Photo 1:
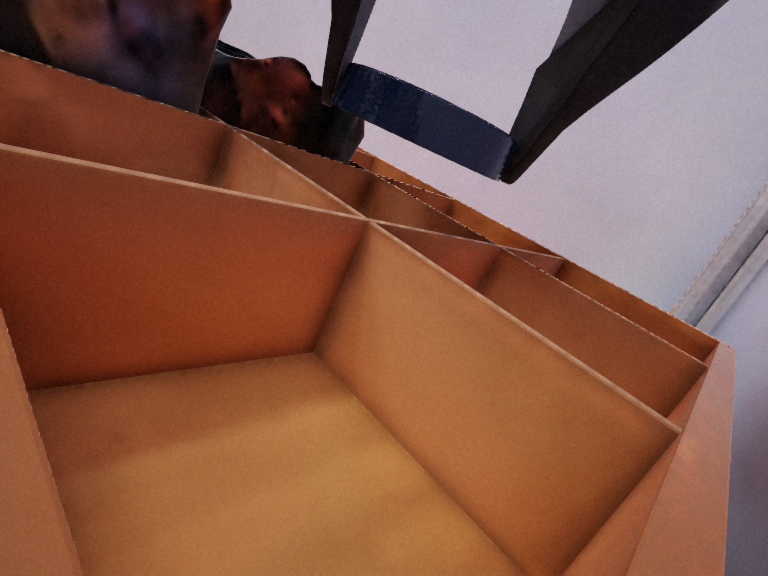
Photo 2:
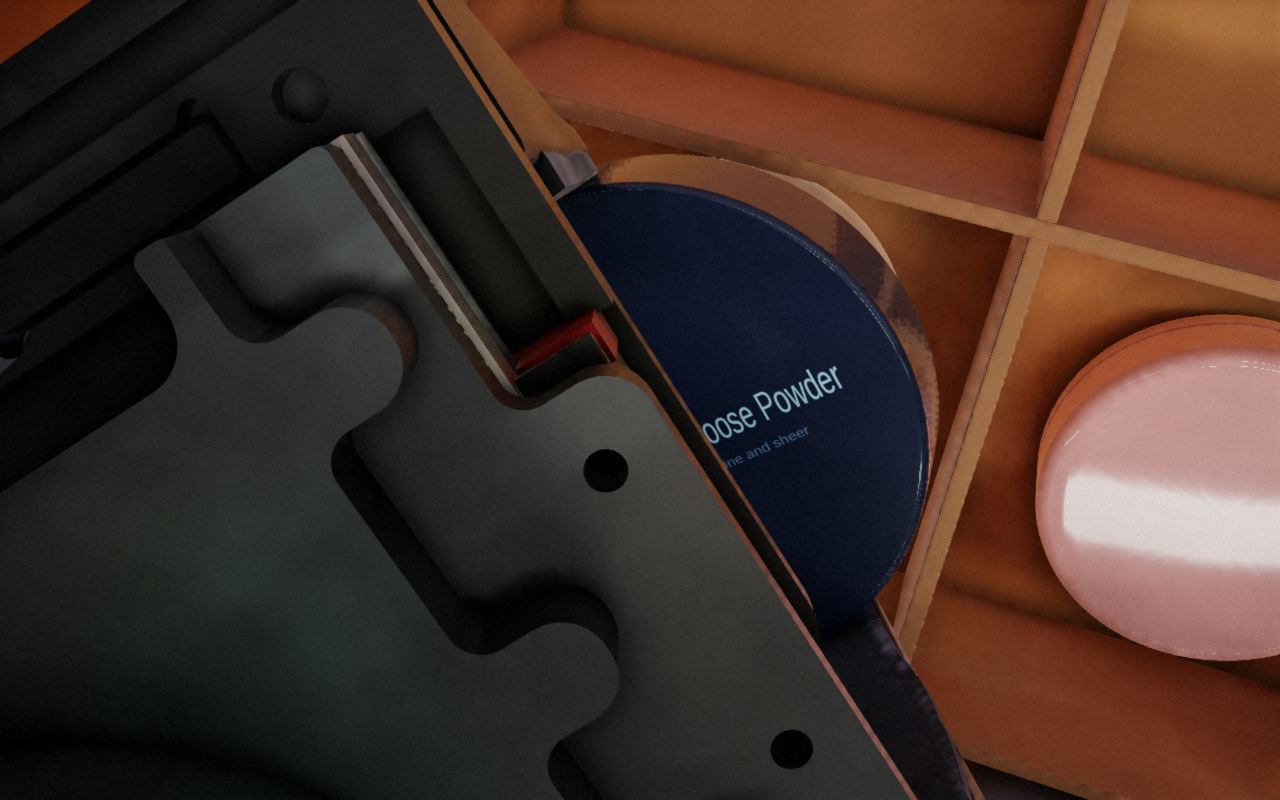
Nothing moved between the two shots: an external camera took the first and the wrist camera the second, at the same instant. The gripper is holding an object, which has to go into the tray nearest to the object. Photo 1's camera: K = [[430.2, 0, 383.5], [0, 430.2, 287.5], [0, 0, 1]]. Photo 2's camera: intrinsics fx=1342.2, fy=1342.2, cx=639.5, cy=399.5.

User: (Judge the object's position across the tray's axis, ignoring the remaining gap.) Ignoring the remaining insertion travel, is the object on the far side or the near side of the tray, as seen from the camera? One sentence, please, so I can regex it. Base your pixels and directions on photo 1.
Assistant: It is on the near side.
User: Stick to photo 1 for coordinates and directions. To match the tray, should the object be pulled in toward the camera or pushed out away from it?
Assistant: Pushed out
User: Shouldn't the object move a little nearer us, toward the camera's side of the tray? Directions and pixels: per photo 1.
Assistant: No
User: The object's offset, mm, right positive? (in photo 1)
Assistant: 8.6 mm
